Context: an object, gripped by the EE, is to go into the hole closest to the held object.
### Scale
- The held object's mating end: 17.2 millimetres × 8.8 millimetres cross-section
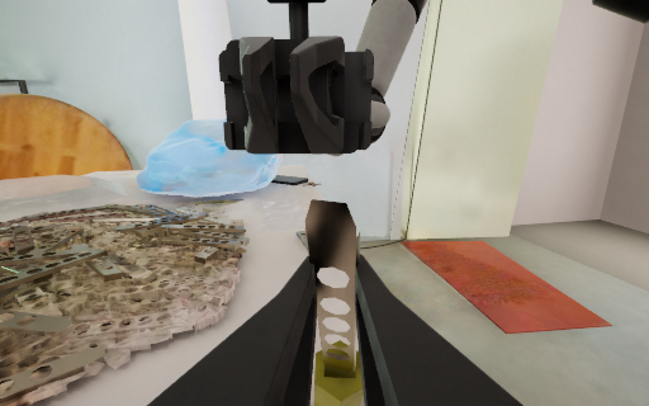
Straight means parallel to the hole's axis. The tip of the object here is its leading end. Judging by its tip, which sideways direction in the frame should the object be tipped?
Left
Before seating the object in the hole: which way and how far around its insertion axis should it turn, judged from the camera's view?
counterclockwise 12°
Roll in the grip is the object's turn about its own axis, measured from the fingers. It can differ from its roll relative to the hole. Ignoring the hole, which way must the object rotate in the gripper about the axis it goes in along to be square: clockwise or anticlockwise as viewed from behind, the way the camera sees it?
anticlockwise
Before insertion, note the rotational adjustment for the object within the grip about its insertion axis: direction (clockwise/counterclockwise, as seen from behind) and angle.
Counterclockwise, 12°
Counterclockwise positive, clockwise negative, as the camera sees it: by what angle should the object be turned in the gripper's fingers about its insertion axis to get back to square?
12°
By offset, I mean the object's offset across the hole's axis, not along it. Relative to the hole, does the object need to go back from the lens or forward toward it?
Forward toward the lens, 2 mm.
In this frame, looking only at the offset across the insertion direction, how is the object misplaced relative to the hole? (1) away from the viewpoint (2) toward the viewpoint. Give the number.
1
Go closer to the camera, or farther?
Closer.
